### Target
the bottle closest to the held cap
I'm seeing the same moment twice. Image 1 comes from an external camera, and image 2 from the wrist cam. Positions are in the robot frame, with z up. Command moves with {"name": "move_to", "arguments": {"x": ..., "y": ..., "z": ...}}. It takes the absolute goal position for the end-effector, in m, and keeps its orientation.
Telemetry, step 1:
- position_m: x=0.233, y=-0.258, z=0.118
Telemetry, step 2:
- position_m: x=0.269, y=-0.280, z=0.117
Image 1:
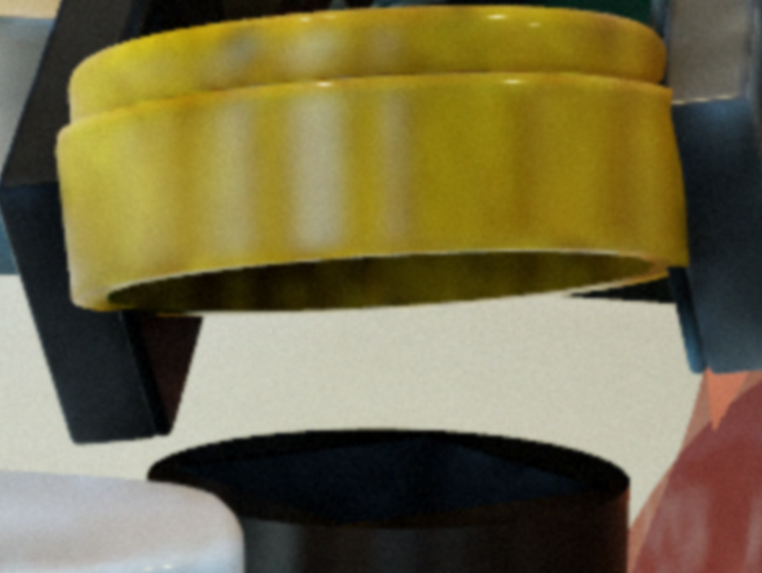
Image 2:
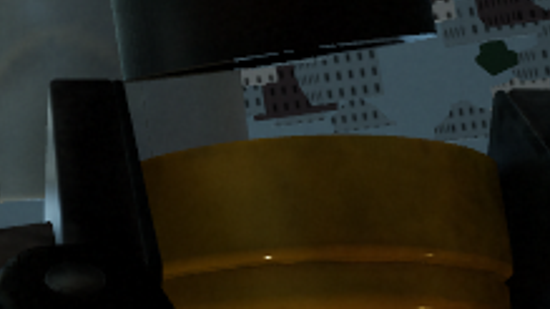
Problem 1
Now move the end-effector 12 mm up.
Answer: {"name": "move_to", "arguments": {"x": 0.269, "y": -0.280, "z": 0.129}}

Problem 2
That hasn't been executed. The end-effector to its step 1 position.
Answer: {"name": "move_to", "arguments": {"x": 0.233, "y": -0.258, "z": 0.118}}
